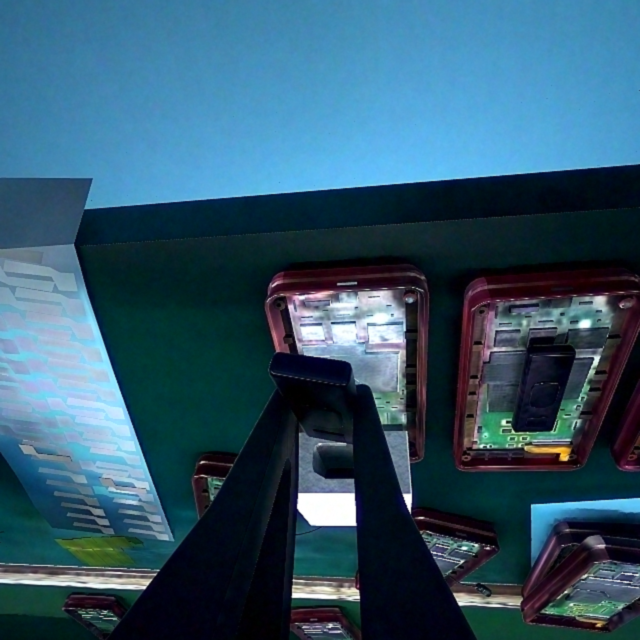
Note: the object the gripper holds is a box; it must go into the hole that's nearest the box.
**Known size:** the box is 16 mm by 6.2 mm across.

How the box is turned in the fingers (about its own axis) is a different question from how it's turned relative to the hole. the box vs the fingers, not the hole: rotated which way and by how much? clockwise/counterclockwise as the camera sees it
clockwise, 11.1°

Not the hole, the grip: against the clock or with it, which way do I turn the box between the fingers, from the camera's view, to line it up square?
against

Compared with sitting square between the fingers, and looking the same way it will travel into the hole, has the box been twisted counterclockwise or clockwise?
clockwise

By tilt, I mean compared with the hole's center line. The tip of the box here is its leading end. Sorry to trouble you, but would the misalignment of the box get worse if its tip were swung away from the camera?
Yes

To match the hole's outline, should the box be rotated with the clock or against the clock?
against

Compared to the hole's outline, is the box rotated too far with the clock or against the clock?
with

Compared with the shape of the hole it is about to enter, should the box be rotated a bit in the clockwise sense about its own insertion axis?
No
